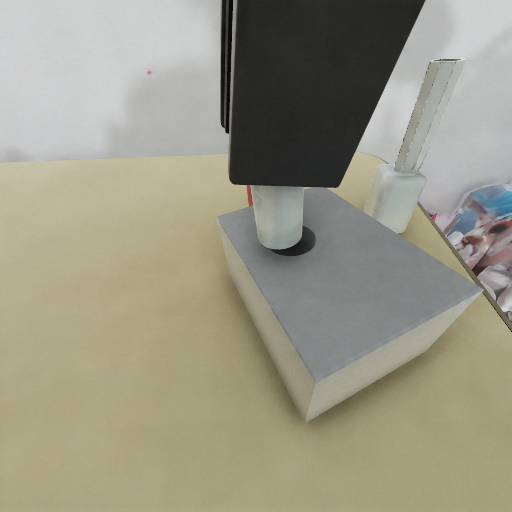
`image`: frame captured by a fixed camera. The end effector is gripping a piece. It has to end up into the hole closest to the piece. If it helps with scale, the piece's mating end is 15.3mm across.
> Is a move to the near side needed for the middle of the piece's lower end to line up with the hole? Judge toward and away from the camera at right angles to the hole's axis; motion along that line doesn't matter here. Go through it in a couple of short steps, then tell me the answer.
Lower end at (280, 237), hole at (290, 238)
Gap along the axis ≈ 2.6 mm
Pushed straight in, it lands at (280, 243)
Its miss has a component of 4.7 px to the near side
Scale that way ≈ 1.8 px/mm
Offset = 4.7 / 1.8 = 2.6 mm
Answer: no
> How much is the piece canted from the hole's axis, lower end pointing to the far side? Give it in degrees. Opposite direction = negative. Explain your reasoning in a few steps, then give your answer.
Lower end at (280, 237)
10 mm back along its center line: (278, 213)
If it were straight, that would be at (279, 212)
The difference has a component of 0.9 px to the near side
At about 1.76 px/mm, that's 0.9 / 1.76 = 0.5 mm
Its rear end leans asin(0.5 / 10) = 3° that way, so its lower end points to the far side
Answer: +3
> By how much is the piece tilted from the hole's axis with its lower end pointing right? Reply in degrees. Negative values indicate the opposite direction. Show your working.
Lower end at (280, 237)
10 mm back along its center line: (278, 213)
If it were straight, that would be at (279, 212)
The difference has a component of 1.2 px left
At about 3.18 px/mm, that's 1.2 / 3.18 = 0.4 mm
Its rear end leans asin(0.4 / 10) = 2° that way, so its lower end points right
Answer: +2
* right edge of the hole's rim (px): (316, 238)
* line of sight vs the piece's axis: 48 degrees
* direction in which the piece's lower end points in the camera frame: [0.12, 0.69, 0.71]
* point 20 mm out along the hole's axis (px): (291, 186)
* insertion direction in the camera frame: [0.08, 0.73, 0.68]
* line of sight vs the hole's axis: 51 degrees
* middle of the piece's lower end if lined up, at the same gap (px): (290, 232)
